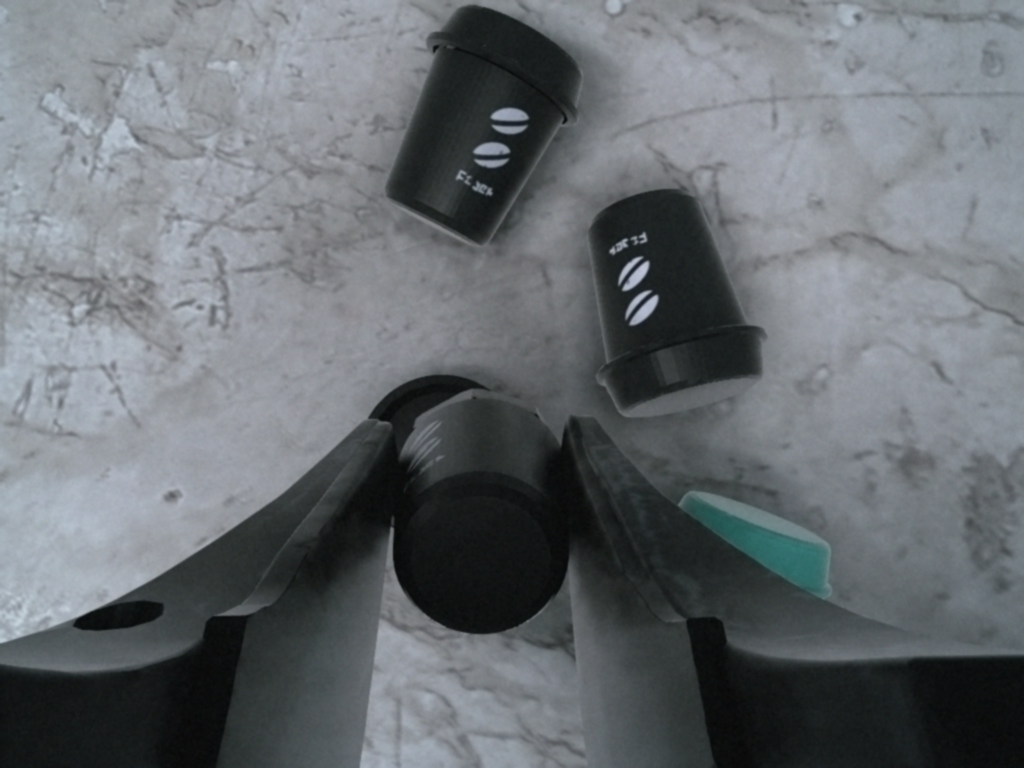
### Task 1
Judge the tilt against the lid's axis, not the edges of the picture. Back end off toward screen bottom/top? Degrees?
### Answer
Toward screen bottom, 18°
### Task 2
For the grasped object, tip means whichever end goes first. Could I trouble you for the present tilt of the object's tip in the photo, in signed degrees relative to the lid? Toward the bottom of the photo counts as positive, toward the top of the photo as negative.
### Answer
-18°
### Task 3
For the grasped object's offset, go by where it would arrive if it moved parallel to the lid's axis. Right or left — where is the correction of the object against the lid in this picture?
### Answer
Left
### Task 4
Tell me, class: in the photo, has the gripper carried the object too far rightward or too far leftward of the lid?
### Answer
It has carried it too far rightward.
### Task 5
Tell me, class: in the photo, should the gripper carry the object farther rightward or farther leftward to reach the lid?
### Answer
It should carry it farther leftward.
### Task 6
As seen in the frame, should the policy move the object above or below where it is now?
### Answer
Above
